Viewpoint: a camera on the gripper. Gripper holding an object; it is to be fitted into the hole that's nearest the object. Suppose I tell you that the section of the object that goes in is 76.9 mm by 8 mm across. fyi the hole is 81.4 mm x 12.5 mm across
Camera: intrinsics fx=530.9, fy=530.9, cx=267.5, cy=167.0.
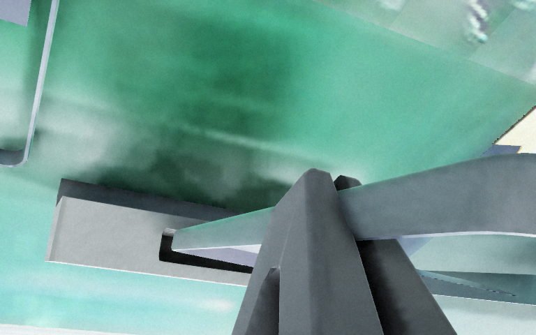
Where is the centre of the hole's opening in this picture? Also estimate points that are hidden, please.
(259, 259)
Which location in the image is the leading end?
(263, 259)
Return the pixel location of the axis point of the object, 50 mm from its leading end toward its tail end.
(318, 263)
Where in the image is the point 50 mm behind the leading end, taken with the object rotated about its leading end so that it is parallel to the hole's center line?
(329, 259)
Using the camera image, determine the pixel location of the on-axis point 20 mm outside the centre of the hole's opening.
(281, 258)
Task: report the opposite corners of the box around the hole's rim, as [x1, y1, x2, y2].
[157, 227, 347, 286]
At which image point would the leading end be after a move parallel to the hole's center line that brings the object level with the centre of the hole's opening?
(259, 259)
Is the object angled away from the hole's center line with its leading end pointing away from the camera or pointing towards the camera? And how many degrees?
Away, 4 deg
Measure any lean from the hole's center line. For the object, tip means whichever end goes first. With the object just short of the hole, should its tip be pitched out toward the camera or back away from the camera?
Out toward the camera
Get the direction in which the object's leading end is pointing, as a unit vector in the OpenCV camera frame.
[-0.35, 0.14, 0.93]
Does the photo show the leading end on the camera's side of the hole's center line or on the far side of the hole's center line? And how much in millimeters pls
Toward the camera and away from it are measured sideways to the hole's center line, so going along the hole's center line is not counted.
Camera's side, 0.1 mm
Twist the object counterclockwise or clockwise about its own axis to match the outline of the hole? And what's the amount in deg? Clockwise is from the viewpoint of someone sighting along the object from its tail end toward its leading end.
Counterclockwise, 3 deg
